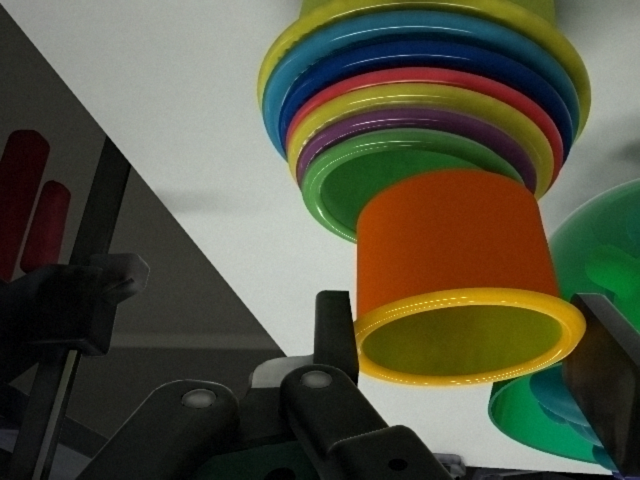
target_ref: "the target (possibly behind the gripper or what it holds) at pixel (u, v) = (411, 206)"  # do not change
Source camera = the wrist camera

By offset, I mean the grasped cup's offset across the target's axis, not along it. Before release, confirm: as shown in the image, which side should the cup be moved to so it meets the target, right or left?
Left
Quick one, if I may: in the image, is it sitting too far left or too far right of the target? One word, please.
right
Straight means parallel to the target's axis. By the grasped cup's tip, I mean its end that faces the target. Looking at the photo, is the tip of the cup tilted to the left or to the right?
To the left.
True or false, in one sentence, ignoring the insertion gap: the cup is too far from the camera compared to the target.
False, it is not too far from the camera.
